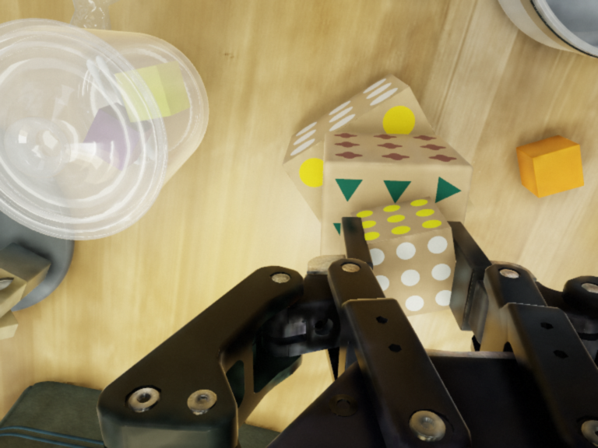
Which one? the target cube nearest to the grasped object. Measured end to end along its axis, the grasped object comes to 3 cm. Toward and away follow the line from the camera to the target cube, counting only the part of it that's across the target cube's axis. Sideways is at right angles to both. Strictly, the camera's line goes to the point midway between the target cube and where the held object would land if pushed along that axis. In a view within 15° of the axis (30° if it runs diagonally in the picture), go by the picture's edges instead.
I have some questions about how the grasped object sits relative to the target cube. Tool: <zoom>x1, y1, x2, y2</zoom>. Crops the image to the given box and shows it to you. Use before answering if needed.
<zoom>280, 110, 540, 370</zoom>
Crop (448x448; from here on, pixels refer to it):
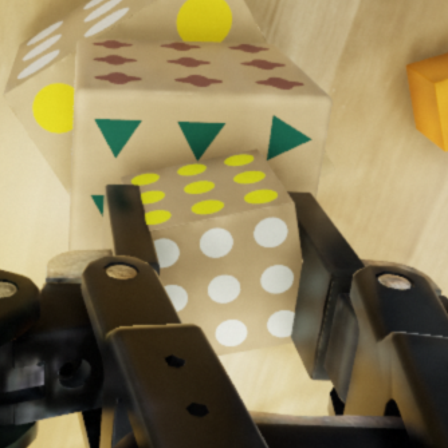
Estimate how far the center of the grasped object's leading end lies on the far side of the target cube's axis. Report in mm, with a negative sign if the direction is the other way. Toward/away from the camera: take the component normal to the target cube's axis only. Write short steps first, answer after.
Leading end at [198, 223], target cube at [192, 210]
Gap along the axis ≈ 1.9 mm
Pushed straight on, it lands at [197, 219]
Its miss has a component of 10.0 px away from the camera
Scale that way ≈ 4.08 px/mm
Offset = 10.0 / 4.08 = 2.5 mm
Final answer: 2.5
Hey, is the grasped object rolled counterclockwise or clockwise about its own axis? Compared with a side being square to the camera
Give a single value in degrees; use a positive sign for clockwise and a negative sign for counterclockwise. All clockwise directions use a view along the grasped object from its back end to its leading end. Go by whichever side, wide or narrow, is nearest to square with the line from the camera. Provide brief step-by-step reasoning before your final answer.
Across its leading end, its midline runs from [132, 236] to [266, 210]
Square to the camera, that would run from [135, 245] to [263, 200]
So it's rolled about 10° clockwise
Final answer: 10
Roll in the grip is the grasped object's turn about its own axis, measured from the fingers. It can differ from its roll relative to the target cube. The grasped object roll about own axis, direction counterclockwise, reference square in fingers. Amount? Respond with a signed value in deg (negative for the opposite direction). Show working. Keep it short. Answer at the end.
Across its leading end, its midline runs from [132, 236] to [266, 210]
Square in the fingers, that would run from [131, 221] to [266, 225]
So it's rolled about 14° counterclockwise
Final answer: 14
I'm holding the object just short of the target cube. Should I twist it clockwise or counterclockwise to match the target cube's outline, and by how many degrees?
Clockwise, 14 degrees.
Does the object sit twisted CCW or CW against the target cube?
It sits twisted 14° CCW.
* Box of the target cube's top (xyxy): [67, 89, 335, 320]
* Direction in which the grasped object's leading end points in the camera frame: [0.04, -0.38, 0.92]
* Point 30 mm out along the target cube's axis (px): [213, 275]
